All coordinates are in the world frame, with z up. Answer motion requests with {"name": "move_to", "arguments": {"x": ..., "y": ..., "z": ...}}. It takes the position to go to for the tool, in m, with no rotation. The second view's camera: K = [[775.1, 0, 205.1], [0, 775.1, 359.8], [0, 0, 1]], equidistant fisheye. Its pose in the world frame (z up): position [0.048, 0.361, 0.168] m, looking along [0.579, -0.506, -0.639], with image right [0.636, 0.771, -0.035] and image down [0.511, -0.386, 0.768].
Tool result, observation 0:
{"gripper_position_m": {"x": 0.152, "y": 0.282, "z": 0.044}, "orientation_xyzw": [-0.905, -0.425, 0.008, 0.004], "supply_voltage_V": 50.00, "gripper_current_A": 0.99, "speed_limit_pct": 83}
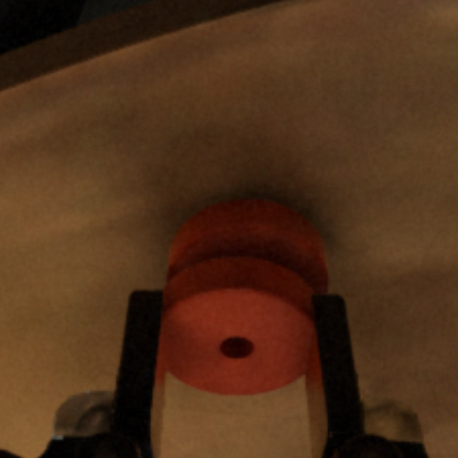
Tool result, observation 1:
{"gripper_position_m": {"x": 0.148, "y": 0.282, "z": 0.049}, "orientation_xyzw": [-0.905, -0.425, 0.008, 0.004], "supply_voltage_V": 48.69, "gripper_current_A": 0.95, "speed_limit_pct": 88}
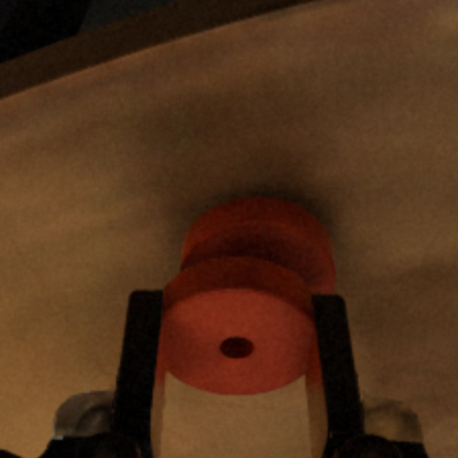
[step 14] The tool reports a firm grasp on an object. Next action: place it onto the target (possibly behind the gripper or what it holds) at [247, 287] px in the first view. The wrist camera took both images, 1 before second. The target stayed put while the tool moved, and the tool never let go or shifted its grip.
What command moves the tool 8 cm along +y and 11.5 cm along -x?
{"name": "move_to", "arguments": {"x": 0.033, "y": 0.362, "z": 0.049}}
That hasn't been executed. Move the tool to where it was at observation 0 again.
{"name": "move_to", "arguments": {"x": 0.152, "y": 0.282, "z": 0.044}}
